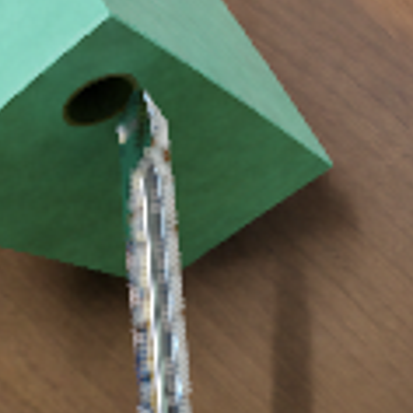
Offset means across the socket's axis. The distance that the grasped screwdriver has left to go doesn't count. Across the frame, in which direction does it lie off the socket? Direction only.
right

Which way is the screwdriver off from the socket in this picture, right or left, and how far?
Right, 4 mm

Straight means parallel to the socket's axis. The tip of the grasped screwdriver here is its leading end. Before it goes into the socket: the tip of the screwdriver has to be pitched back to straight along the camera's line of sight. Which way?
Away from the lens

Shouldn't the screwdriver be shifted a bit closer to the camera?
Yes

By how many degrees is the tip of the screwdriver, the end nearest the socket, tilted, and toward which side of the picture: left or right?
23° to the right

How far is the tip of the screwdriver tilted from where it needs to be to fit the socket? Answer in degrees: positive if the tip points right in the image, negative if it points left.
+23°

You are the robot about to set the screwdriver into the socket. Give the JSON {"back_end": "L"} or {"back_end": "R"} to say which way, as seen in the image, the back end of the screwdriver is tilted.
{"back_end": "L"}
